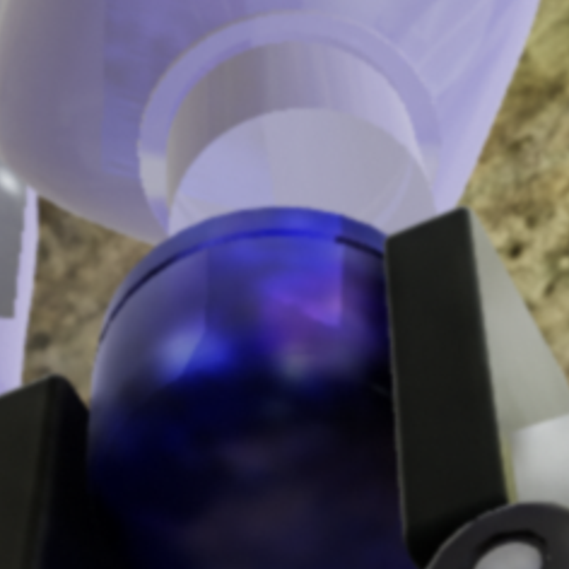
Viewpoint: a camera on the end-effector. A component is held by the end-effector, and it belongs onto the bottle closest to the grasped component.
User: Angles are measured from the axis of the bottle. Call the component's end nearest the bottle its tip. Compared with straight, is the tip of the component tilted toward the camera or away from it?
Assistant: The tip is tilted 5° toward the camera.

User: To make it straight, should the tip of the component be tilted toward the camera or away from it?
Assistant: The tip should be tilted 5° away from the camera.

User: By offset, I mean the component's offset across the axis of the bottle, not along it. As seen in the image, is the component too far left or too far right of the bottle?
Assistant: Too far left

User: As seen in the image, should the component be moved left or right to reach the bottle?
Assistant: Right

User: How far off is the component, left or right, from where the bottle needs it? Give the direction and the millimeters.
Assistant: 3.6 mm left

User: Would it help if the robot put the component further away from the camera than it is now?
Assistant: Yes

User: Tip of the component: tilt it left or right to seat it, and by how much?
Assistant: Left by 4°
